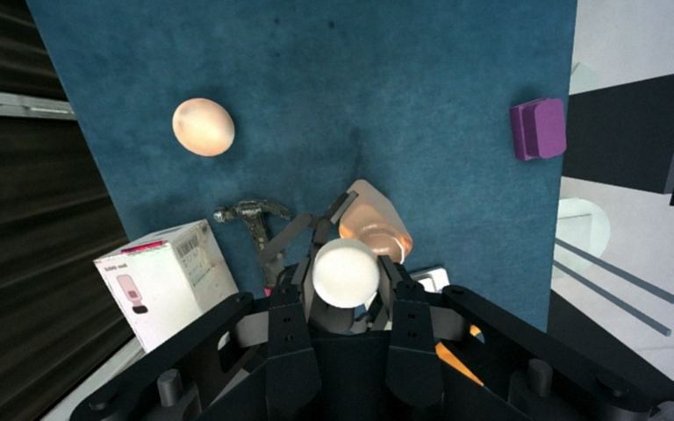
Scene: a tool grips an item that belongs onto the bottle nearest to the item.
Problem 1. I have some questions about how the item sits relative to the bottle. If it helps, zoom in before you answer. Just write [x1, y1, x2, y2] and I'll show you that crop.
[290, 170, 460, 340]
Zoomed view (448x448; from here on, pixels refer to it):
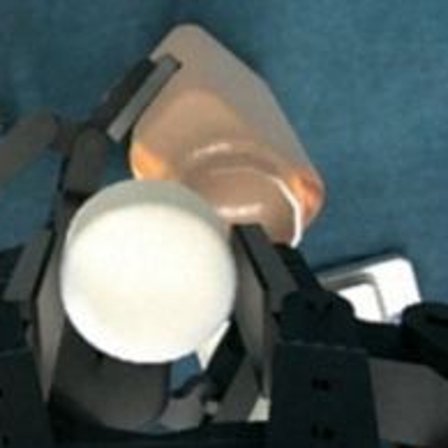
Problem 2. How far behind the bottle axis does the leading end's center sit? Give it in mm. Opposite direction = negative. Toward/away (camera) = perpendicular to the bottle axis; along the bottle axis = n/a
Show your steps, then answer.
Leading end at (147, 254), bottle at (237, 225)
Gap along the axis ≈ 19.7 mm
Pushed straight on, it lands at (149, 218)
Its miss has a component of 12.5 px toward the viewer
Scale that way ≈ 3.3 px/mm
Offset = 12.5 / 3.3 = 3.8 mm
Answer: -3.8
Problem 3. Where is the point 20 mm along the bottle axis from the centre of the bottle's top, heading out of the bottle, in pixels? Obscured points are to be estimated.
(245, 263)
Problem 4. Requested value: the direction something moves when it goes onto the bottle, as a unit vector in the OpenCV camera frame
[0.06, -0.28, 0.96]
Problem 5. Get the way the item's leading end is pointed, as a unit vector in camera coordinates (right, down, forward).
[0.01, -0.27, 0.96]
